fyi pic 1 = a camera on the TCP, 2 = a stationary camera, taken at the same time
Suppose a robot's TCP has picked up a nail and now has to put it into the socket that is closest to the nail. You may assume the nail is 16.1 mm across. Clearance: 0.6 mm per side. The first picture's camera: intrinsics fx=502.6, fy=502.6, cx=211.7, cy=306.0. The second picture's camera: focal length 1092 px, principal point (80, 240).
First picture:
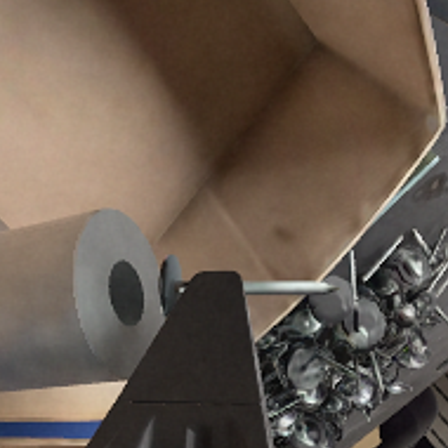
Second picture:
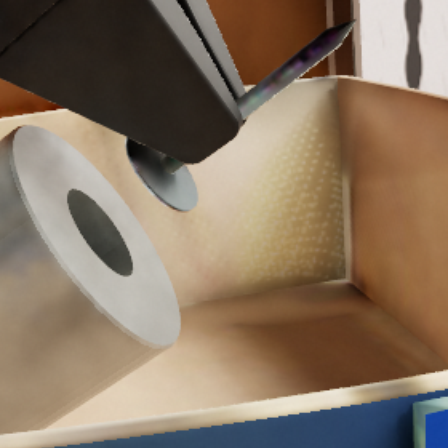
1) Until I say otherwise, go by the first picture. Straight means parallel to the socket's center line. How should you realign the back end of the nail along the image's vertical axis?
Tilt it up
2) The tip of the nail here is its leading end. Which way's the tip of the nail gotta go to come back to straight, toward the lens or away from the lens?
Away
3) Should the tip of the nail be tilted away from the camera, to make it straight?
Yes
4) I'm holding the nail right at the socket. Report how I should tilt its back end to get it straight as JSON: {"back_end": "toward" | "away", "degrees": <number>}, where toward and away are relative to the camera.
{"back_end": "toward", "degrees": 8}
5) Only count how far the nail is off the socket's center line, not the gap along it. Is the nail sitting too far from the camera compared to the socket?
No
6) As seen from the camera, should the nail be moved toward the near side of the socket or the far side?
far
